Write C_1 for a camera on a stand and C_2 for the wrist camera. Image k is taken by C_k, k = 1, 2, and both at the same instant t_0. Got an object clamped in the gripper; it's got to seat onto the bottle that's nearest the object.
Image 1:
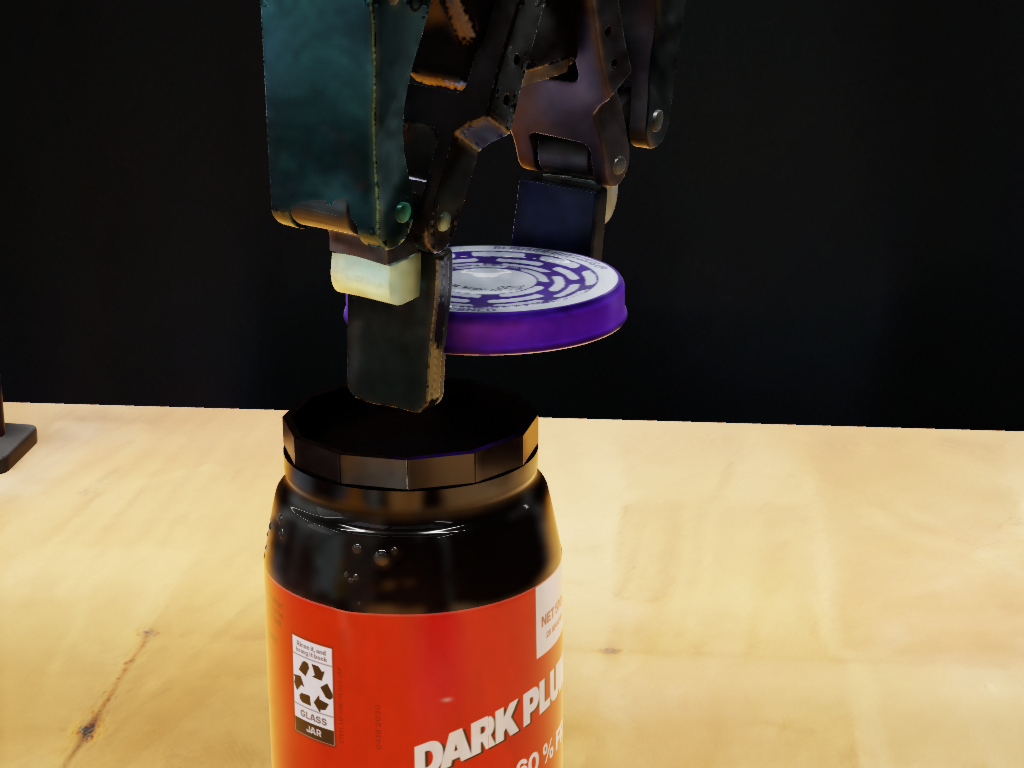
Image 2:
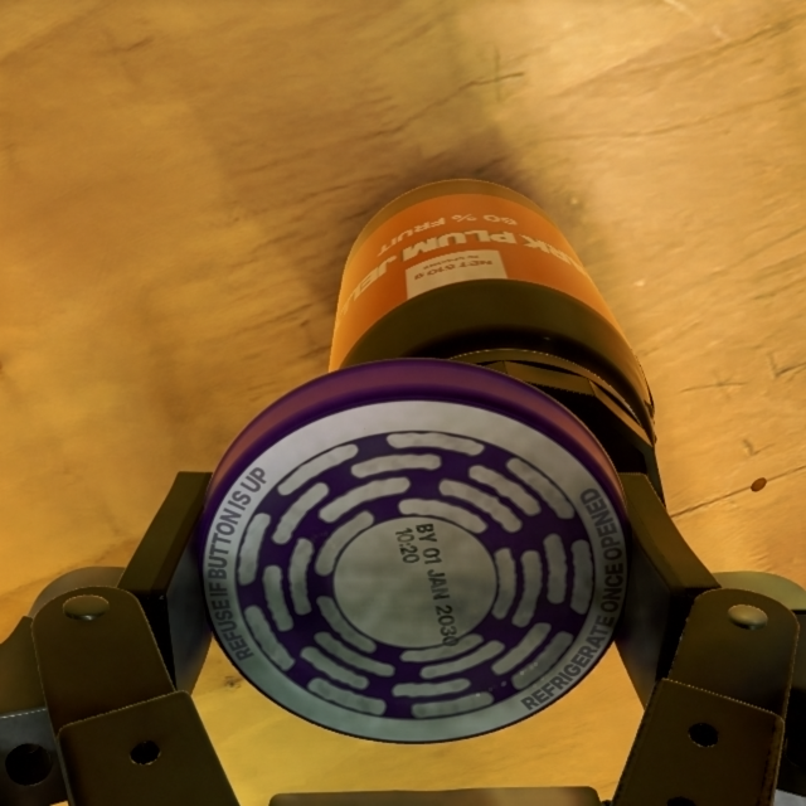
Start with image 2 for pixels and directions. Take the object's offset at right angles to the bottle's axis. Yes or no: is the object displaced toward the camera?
Yes
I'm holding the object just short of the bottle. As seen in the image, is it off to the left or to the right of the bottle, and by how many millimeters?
To the left, 16 mm
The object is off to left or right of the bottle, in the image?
Left
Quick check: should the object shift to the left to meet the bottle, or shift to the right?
It should shift to the right.
